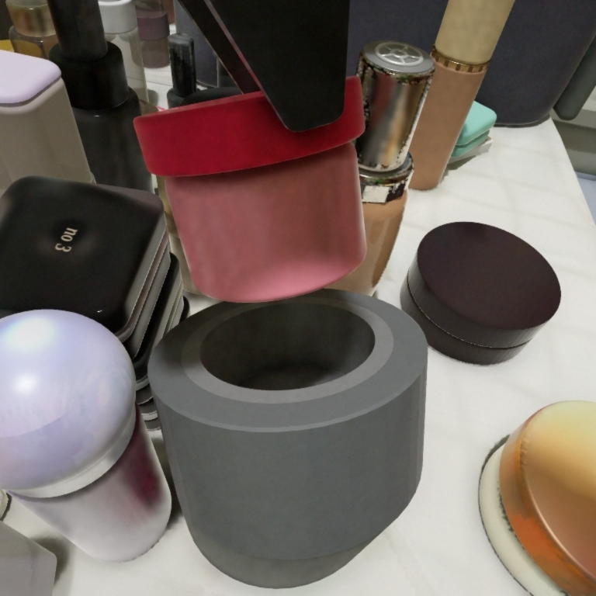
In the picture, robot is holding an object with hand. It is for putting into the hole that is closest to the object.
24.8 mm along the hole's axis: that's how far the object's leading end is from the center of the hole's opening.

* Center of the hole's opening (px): (287, 339)
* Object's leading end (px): (279, 263)
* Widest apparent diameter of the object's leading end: 176 px
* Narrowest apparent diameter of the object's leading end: 65 px
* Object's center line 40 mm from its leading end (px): (249, 112)
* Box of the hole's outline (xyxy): [199, 302, 375, 390]
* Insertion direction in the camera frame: [0.07, 0.91, 0.40]
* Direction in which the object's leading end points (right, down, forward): [0.17, 0.88, 0.44]
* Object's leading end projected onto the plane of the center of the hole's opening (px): (287, 340)
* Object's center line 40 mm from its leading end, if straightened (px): (265, 110)
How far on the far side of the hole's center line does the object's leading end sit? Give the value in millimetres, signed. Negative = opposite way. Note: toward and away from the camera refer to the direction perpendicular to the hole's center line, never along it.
-0.7
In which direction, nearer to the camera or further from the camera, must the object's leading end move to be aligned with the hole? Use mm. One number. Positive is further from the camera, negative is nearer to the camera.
+0.7
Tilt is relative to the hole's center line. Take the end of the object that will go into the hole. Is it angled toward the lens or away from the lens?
Away from the lens
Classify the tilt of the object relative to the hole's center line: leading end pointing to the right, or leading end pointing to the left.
Right
